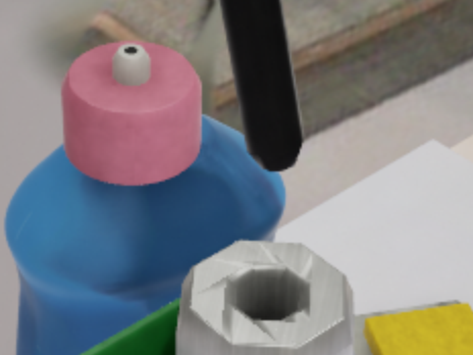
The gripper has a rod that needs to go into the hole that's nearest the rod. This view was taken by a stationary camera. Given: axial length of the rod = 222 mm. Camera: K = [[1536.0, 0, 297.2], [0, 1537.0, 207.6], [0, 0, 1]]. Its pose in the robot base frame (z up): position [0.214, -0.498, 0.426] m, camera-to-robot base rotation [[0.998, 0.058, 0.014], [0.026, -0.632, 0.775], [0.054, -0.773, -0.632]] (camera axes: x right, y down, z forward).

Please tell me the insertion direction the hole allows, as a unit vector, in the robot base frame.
[0.00, 0.00, -1.00]
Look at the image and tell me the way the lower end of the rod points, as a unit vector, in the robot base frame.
[0.21, -0.25, -0.95]
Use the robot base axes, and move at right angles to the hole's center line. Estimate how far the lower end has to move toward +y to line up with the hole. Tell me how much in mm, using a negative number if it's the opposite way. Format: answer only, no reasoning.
0.7
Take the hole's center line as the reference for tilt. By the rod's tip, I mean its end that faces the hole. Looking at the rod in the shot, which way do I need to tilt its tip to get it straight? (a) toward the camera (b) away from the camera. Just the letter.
b
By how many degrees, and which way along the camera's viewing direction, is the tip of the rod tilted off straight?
15° toward the camera
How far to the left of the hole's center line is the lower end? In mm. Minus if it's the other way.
-0.6
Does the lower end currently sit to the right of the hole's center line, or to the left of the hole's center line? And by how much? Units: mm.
0.6 mm right
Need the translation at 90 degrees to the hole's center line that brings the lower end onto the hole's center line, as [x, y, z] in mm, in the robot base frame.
[-0.6, 0.7, 0.0]
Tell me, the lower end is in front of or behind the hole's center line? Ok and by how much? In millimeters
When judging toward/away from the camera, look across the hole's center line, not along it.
0.7 mm in front
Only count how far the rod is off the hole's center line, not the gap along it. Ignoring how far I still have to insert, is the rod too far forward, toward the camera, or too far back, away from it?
It's too far forward.
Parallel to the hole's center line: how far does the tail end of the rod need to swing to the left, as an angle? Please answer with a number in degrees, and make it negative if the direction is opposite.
-12
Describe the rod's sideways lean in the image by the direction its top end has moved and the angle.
Left, 12°
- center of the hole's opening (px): [267, 290]
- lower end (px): [279, 166]
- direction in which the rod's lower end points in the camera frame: [0.15, 0.90, 0.41]
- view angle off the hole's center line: 48°
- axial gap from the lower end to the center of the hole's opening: 22.0 mm
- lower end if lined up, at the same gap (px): [275, 162]
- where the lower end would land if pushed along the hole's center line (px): [272, 294]
